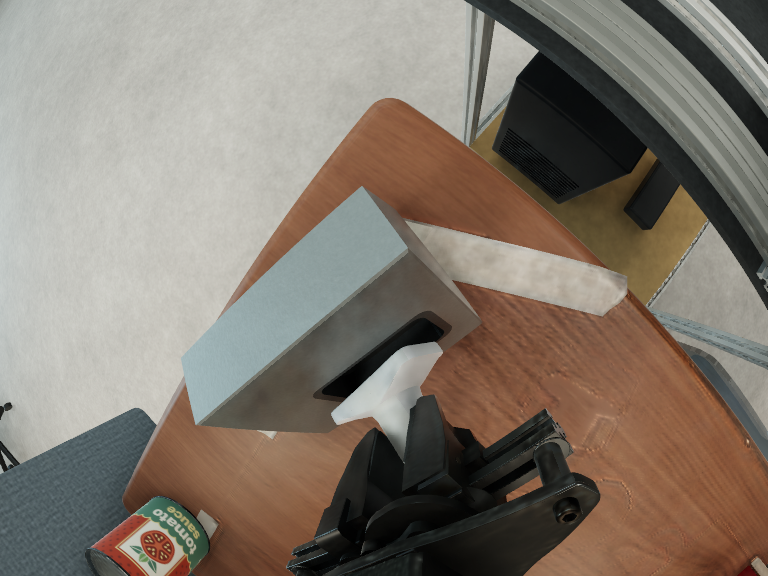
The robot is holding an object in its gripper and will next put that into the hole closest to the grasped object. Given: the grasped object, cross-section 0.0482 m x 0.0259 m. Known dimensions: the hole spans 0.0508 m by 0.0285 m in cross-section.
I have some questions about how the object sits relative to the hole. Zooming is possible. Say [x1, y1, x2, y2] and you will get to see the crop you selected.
[240, 210, 460, 430]
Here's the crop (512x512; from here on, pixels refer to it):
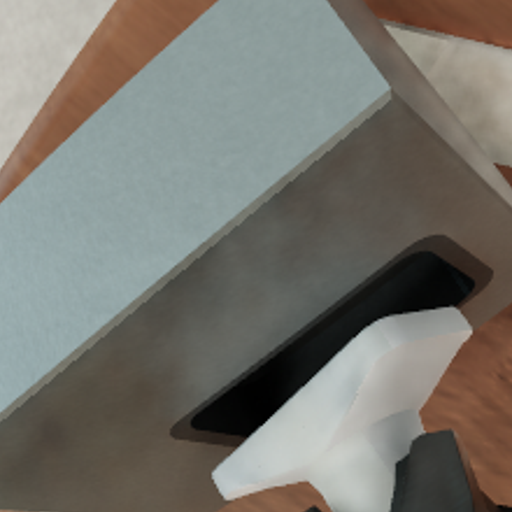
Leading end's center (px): (330, 394)
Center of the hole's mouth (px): (336, 355)
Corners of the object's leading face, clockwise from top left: (201, 479), (374, 315), (464, 302), (298, 452)
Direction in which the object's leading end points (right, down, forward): [-0.51, -0.74, 0.44]
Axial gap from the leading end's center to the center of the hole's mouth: 5.6 mm
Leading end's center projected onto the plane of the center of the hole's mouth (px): (315, 367)
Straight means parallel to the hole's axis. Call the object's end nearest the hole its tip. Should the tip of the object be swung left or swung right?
It should be swung right.
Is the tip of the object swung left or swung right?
It's swung left.
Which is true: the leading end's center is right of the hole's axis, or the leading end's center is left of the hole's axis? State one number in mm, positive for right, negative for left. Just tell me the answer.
-4.0
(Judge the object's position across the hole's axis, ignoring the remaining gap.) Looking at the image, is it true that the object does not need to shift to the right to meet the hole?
No
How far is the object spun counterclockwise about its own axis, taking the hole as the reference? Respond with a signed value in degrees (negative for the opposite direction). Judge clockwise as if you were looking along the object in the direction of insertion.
+17
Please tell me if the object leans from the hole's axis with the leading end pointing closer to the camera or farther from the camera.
Closer
